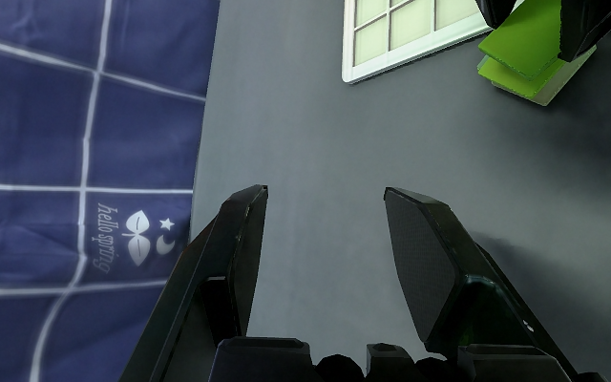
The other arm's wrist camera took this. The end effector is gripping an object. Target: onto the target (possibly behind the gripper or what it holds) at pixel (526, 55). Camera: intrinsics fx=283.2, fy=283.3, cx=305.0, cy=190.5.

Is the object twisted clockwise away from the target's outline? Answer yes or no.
Yes

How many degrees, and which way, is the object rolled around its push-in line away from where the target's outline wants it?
7° clockwise.

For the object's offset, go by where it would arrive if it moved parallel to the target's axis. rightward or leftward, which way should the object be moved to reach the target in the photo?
leftward

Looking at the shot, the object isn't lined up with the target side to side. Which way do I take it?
Left

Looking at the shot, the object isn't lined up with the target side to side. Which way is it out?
Right

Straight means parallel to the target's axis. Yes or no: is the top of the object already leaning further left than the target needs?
no

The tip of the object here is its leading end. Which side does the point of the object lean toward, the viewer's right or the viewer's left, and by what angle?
The viewer's left, 8°

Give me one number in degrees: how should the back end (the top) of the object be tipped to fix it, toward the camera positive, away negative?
+5°

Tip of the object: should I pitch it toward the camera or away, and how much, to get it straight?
Away, 5°
